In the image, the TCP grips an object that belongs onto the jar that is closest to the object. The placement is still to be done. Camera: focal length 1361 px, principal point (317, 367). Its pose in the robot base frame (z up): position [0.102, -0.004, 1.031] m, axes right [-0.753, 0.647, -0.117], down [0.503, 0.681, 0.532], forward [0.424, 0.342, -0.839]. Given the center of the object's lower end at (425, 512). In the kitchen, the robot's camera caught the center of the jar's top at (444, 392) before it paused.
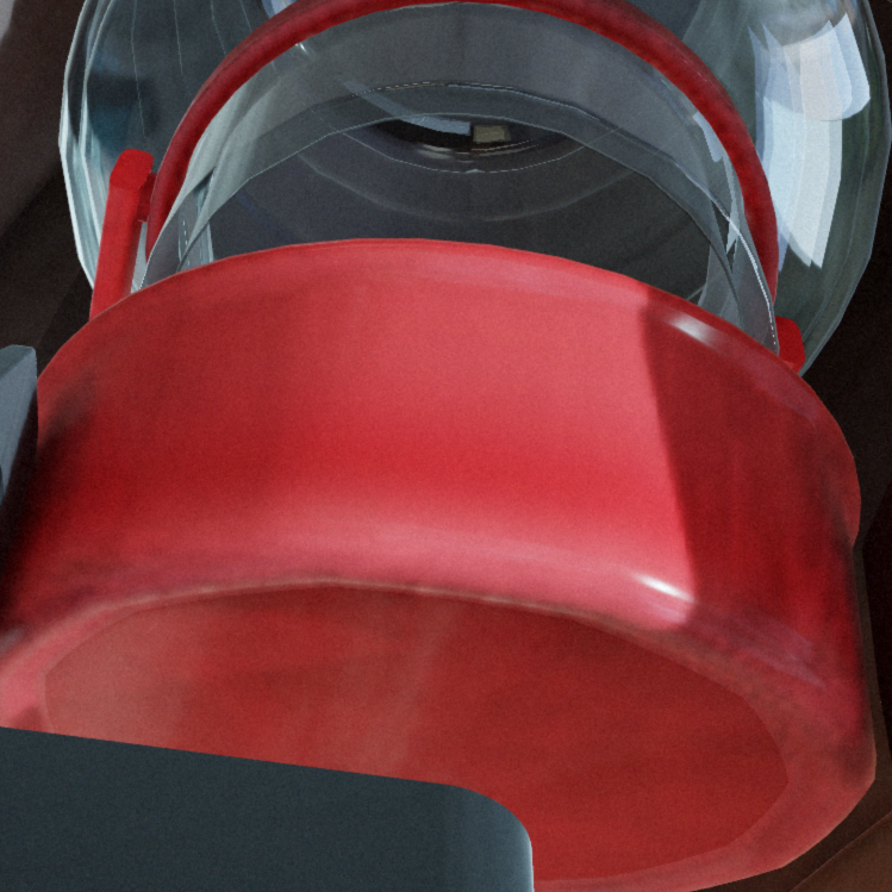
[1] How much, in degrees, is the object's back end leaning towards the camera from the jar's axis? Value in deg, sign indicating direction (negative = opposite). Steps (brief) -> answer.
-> Leading end at (425, 512)
30 mm back along its center line: (407, 722)
If it were straight, that would be at (412, 672)
The difference has a component of 62.7 px farther from the camera
At about 5.97 px/mm, that's 62.7 / 5.97 = 10.5 mm
Its back end leans asin(10.5 / 30) = 20° that way, so its leading end points closer to the camera
Final answer: -20

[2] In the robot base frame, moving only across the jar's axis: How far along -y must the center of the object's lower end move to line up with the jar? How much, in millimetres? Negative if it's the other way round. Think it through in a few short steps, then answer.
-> Move right ≈ 1.5 mm, along [-0.75, 0.66, 0.00]
Move farther from the camera ≈ -0.4 mm, along [0.66, 0.75, 0.00]
y: 1.5 × 0.66 + -0.4 × 0.75 = 0.7 mm
Final answer: -0.7

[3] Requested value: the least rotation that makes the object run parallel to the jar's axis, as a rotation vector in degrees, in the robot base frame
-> [15, -14, 0]

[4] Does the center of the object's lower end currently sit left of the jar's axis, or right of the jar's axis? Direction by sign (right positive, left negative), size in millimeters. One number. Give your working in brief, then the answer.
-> Leading end at (425, 512), jar at (444, 392)
Gap along the axis ≈ 29.4 mm
Pushed straight on, it lands at (435, 393)
Its miss has a component of 9.6 px left
Scale that way ≈ 6.54 px/mm
Offset = 9.6 / 6.54 = 1.5 mm
Final answer: -1.5

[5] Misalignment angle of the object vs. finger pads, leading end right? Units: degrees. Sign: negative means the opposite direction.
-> 1

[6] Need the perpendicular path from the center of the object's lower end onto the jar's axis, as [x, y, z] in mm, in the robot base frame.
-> [-1.4, 0.7, 0.0]

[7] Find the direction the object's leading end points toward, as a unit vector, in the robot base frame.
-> [-0.24, -0.26, -0.94]

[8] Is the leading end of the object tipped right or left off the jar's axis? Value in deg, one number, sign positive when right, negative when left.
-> 0

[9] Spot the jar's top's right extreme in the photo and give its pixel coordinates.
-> (773, 417)

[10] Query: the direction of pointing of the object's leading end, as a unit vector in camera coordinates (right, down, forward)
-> [0.12, -0.79, 0.60]

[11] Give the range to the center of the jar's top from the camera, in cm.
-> 21.0 cm

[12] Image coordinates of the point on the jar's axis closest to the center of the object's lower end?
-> (436, 511)
